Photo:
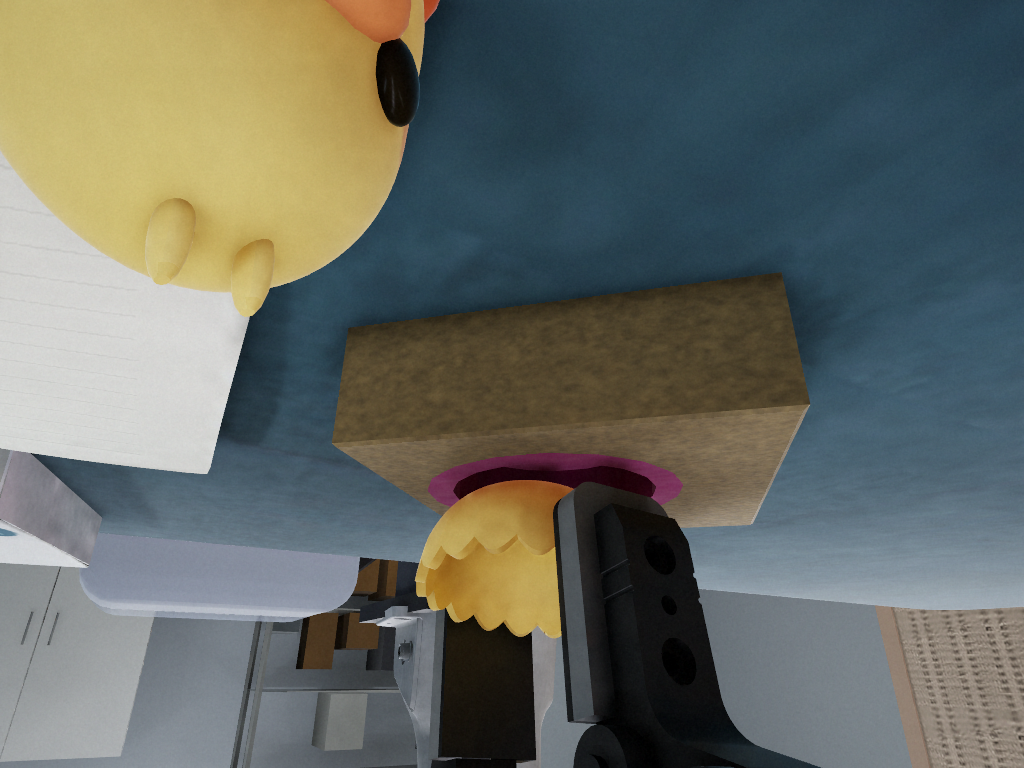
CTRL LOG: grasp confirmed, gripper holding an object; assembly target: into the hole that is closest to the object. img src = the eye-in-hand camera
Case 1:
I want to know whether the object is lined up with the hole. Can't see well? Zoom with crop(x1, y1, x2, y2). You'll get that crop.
crop(270, 310, 690, 730)
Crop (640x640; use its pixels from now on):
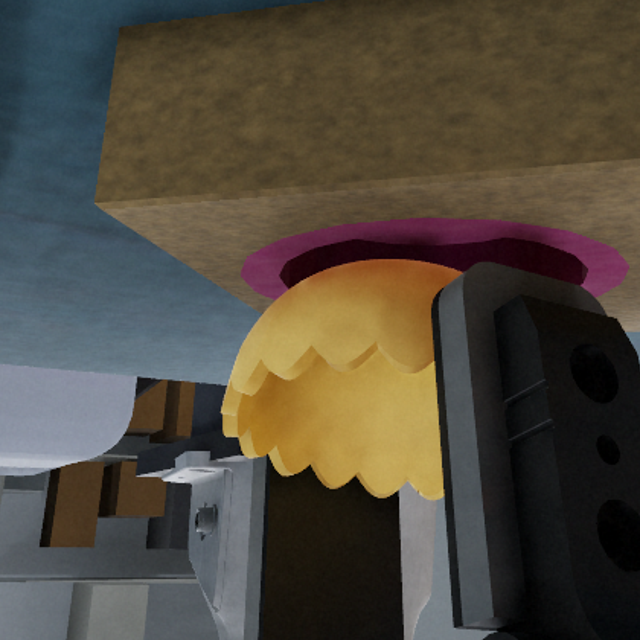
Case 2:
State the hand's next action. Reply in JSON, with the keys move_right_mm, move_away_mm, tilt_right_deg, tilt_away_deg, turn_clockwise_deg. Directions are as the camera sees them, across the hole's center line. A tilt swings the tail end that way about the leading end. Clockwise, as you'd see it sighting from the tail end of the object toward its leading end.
{"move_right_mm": 4.6, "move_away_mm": 0.3, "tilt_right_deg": 3, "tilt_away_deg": 15, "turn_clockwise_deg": 0}
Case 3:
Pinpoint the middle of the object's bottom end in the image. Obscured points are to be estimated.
(401, 303)
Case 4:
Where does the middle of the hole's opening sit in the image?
(432, 279)
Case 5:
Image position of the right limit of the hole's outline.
(586, 279)
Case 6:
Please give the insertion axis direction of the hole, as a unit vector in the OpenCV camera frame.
[0.01, -0.90, 0.43]
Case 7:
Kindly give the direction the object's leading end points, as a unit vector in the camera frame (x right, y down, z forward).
[0.08, -0.76, 0.65]
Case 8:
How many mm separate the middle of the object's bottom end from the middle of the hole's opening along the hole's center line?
3.7 mm
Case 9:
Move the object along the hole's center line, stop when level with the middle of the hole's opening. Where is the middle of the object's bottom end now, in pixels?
(401, 279)
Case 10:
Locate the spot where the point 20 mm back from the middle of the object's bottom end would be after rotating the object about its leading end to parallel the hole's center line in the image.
(402, 447)
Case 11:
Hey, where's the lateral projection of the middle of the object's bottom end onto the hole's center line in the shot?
(432, 304)
